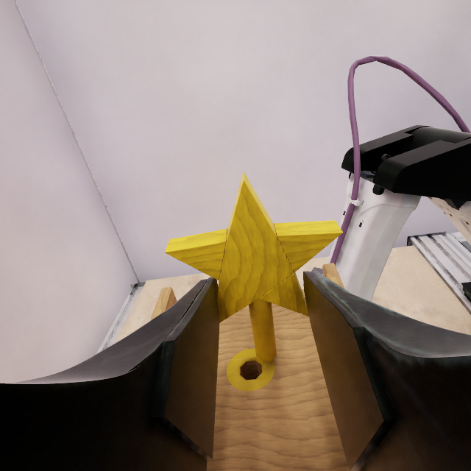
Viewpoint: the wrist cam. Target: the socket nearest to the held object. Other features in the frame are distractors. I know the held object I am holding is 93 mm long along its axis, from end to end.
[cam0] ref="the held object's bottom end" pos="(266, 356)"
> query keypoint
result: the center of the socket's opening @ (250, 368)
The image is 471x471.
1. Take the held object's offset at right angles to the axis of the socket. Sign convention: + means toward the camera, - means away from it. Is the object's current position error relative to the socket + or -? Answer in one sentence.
The error is -.
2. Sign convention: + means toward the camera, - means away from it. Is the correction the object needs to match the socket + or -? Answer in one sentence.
The correction is +.
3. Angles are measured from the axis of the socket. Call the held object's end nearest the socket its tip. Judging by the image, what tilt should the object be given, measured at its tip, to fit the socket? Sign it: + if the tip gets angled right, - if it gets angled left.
4°
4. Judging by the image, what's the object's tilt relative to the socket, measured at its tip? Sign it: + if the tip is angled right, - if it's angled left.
-4°
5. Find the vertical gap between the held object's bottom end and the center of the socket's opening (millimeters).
2.9 mm
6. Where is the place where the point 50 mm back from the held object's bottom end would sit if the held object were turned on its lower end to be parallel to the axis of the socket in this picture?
(248, 275)
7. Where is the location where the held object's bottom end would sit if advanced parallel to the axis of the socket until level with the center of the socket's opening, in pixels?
(267, 360)
